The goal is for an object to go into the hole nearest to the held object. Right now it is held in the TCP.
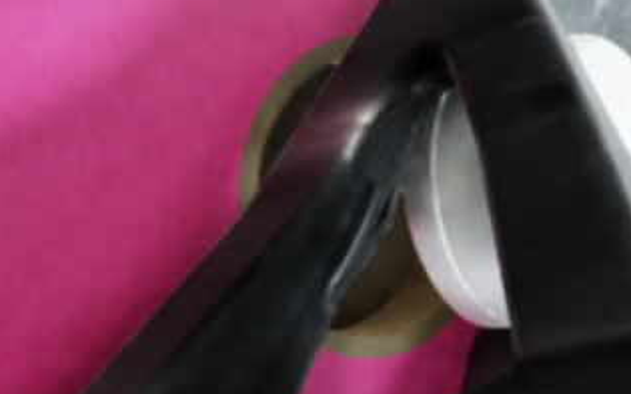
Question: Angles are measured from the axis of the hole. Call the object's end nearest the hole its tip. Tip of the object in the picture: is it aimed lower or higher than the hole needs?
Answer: lower
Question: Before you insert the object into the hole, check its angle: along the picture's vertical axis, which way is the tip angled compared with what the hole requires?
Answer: Down
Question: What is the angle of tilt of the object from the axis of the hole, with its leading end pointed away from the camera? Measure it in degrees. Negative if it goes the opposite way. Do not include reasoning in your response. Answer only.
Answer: -13.8
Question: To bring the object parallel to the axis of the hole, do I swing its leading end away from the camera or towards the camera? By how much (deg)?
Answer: 13.8 deg away
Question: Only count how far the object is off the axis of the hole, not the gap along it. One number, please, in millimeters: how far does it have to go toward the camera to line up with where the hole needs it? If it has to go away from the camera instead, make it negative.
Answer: +7 mm
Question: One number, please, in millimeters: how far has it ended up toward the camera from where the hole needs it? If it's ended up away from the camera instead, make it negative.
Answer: -7 mm
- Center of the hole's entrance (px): (377, 195)
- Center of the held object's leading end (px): (484, 190)
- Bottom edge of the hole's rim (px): (380, 337)
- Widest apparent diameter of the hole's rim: 283 px
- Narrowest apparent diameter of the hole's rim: 224 px
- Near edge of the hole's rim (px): (257, 198)
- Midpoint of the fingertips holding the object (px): (542, 82)
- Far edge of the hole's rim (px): (482, 193)
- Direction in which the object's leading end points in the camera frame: [-0.79, 0.13, 0.59]
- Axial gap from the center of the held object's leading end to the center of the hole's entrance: 10 mm
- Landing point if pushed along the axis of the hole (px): (423, 192)
